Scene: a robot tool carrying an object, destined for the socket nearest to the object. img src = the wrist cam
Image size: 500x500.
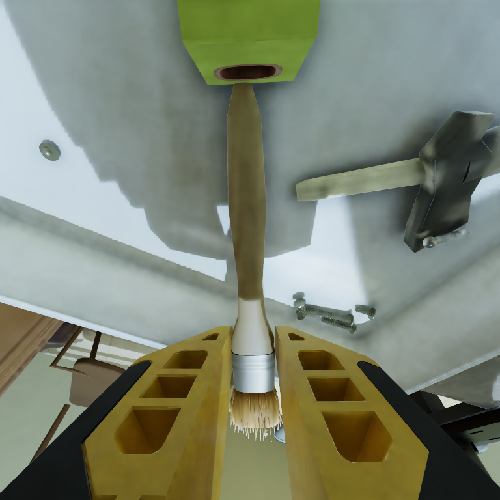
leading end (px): (242, 85)
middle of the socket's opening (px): (247, 73)
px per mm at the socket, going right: 3.8
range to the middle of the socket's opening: 7.4 cm
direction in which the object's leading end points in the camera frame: [-0.04, -0.95, -0.32]
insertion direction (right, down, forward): [-0.04, -0.92, -0.39]
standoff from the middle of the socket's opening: 2.0 mm
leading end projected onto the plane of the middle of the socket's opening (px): (242, 76)
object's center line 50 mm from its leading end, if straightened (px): (249, 250)
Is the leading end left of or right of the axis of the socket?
left
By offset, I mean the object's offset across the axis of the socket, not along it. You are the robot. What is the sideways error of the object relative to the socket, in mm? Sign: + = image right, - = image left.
-1.6 mm
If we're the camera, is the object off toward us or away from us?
away from us
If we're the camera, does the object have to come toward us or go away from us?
toward us
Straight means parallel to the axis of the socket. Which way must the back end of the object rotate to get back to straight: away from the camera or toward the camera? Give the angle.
Away from the camera, 4.4°
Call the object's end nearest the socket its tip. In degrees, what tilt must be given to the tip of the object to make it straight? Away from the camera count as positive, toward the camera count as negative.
-4.4°
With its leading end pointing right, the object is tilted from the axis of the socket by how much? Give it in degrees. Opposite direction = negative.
0.3
